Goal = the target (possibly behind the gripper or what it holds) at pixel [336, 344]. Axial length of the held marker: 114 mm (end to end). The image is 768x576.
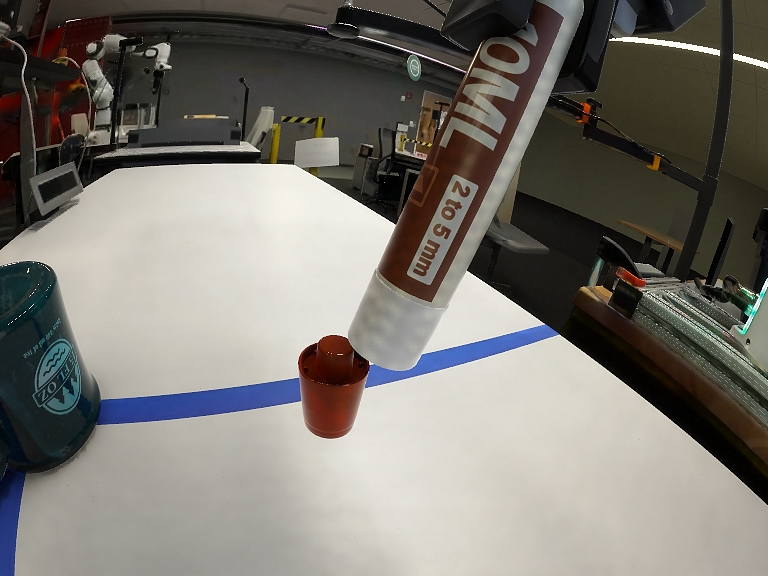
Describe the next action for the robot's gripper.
Tilt the held marker's rear end 14° left and 4° closer to the camera, pivoting on its bottom. Shift the held marker 11.1 mm left and 2.6 mm farther from the camera. Then guide it straight on.
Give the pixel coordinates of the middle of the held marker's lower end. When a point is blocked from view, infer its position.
(382, 346)
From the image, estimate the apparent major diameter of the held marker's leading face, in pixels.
76
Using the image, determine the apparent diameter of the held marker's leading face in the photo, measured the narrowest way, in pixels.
37
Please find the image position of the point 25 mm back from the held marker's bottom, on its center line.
(430, 250)
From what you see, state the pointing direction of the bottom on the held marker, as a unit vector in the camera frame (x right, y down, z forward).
[-0.40, 0.85, 0.34]
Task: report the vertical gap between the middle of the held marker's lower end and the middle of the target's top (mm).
3.4
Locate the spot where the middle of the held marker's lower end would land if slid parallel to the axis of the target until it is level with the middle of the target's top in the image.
(380, 357)
